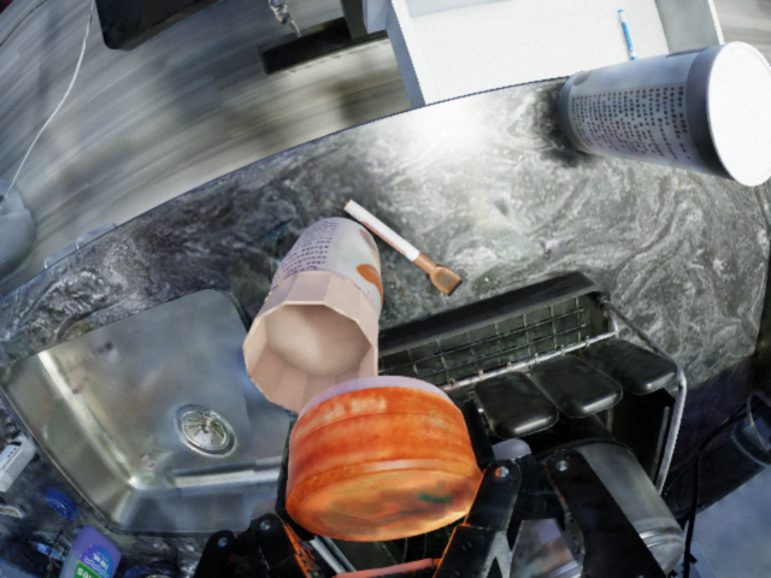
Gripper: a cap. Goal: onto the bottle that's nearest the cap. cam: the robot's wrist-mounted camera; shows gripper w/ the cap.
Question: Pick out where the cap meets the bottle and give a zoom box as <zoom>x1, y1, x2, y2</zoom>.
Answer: <zoom>130, 108, 600, 578</zoom>
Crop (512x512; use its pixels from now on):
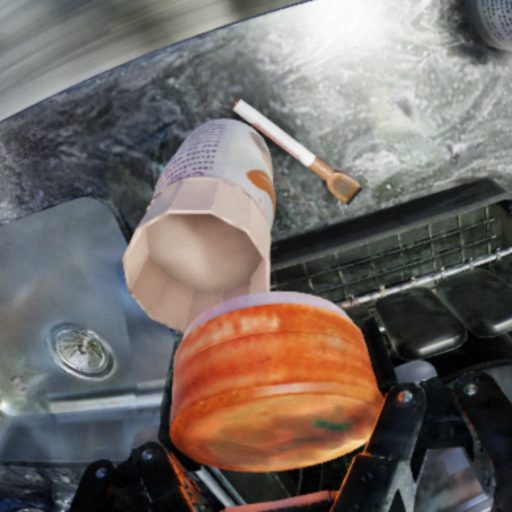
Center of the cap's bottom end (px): [268, 348]

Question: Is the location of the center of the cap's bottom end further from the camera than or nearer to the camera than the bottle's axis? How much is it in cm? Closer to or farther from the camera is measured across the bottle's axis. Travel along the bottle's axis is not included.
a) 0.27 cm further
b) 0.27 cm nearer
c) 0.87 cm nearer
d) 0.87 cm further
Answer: d

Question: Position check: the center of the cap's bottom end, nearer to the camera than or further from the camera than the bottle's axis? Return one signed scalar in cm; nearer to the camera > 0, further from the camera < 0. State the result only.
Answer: -0.87
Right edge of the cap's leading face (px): [351, 345]
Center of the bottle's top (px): [195, 277]

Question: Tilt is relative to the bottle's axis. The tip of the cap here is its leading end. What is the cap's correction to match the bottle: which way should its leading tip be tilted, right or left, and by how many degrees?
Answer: Right, 7 degrees

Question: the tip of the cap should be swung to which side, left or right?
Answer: right
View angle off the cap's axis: 56 degrees
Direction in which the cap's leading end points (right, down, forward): [-0.12, -0.58, 0.81]
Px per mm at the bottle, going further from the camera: 2.0
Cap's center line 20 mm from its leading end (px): [274, 393]
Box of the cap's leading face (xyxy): [181, 290, 354, 389]
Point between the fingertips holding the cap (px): [277, 353]

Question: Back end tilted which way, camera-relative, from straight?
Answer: Away from the camera.

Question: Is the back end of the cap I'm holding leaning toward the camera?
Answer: No.
